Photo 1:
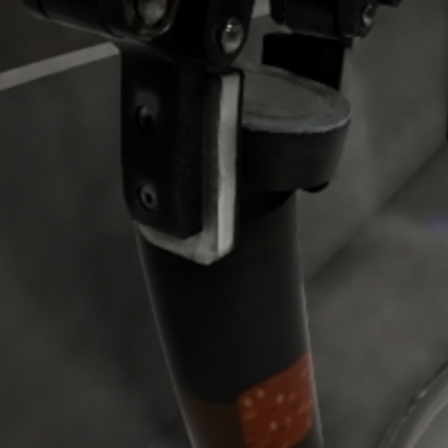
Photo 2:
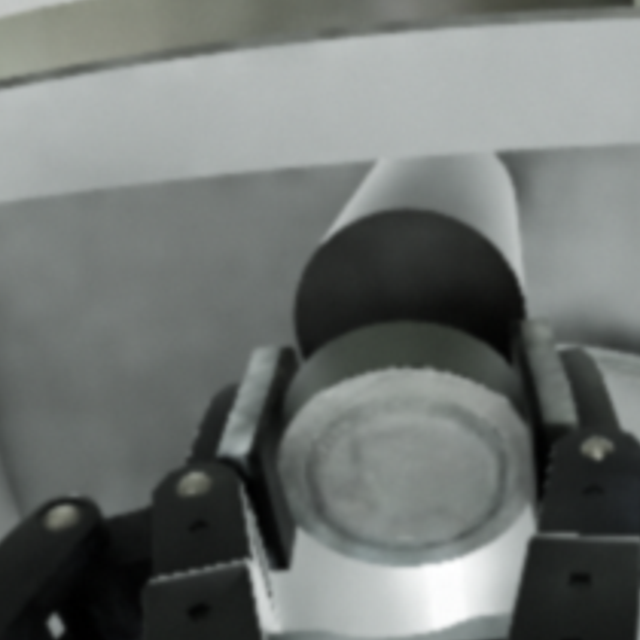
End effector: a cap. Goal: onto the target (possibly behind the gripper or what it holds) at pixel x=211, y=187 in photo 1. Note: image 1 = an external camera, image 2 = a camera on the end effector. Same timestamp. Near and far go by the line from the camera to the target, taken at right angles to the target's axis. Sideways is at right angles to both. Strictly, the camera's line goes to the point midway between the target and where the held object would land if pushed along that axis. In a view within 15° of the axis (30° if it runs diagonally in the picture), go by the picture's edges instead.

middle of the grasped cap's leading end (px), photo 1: (249, 146)
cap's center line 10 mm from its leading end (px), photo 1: (257, 102)
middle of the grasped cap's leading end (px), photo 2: (405, 426)
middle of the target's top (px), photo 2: (409, 323)
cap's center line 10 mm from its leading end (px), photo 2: (406, 466)
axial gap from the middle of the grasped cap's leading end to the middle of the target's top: 12.7 mm
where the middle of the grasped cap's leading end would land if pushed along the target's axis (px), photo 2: (412, 392)
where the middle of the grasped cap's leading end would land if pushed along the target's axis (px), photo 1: (254, 199)
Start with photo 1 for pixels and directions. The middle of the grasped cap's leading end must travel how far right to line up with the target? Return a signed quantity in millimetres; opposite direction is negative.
-9.6
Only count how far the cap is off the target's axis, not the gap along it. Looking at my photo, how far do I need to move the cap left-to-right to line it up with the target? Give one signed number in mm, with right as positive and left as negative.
-9.6 mm
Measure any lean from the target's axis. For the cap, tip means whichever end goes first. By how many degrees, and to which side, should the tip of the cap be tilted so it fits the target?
13° to the right
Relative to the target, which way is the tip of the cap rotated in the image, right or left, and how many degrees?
Left, 13 degrees
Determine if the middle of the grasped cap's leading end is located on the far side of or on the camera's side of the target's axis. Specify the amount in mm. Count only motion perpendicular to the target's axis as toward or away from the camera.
camera's side, 8.9 mm
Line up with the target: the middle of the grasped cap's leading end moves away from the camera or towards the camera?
away
